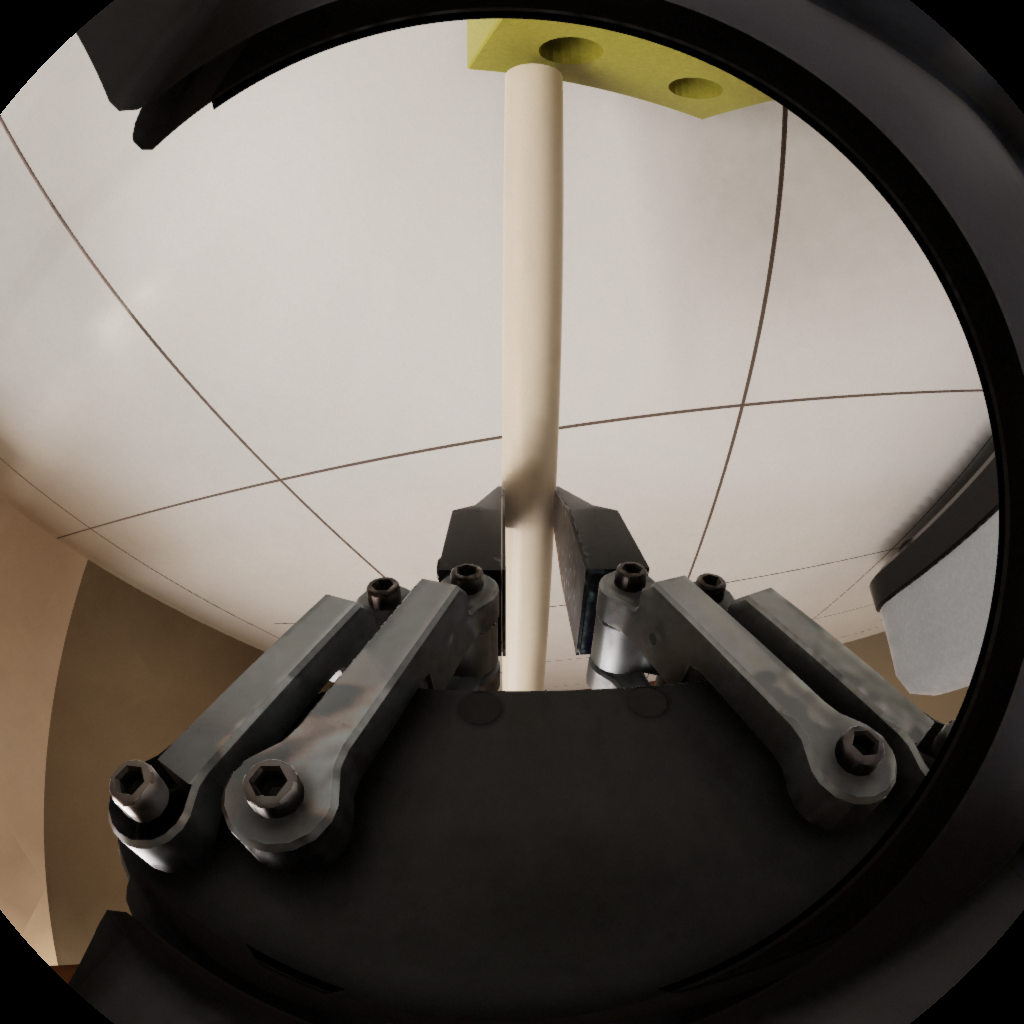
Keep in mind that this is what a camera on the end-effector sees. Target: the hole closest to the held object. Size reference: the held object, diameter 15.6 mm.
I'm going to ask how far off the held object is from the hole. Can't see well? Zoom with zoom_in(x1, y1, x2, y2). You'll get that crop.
zoom_in(410, 20, 660, 270)
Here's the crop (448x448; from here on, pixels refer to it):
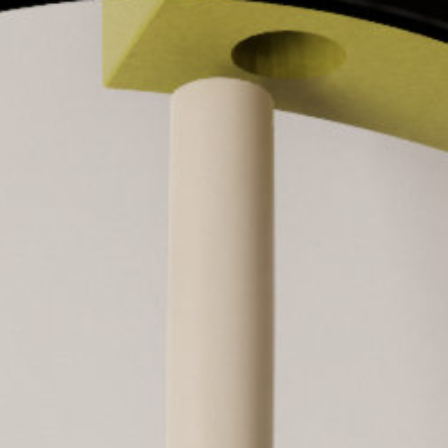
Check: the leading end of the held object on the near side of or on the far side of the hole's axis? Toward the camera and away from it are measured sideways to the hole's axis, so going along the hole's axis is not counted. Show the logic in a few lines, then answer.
Leading end at x=221, y=102, hole at x=288, y=56
Gap along the axis ≈ 8.6 mm
Pushed straight in, it lands at x=220, y=60
Its miss has a component of 4.0 px to the far side
Scale that way ≈ 2.73 px/mm
Offset = 4.0 / 2.73 = 1.5 mm
=> far side
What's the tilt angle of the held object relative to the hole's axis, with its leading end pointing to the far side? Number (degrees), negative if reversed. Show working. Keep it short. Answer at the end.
Leading end at x=221, y=102
50 mm back along its center line: x=220, y=379
If it were straight, that would be at x=228, y=384
The difference has a component of 4.0 px to the near side
At about 0.82 px/mm, that's 4.0 / 0.82 = 4.9 mm
Its rear end leans asin(4.9 / 50) = 6° that way, so its leading end points to the far side
=> 6
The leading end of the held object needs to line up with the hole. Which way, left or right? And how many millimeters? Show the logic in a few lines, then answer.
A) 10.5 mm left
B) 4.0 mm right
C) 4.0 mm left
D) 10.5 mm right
Leading end at x=221, y=102, hole at x=288, y=56
Gap along the axis ≈ 8.6 mm
Pushed straight in, it lands at x=220, y=60
Its miss has a component of 68.5 px left
Scale that way ≈ 6.53 px/mm
Offset = 68.5 / 6.53 = 10.5 mm
=> D
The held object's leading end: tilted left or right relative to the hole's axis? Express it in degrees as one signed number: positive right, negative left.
1
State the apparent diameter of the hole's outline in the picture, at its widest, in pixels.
115
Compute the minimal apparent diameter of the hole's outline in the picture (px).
48
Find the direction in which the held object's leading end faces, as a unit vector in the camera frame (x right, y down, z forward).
[0.01, -0.92, -0.40]
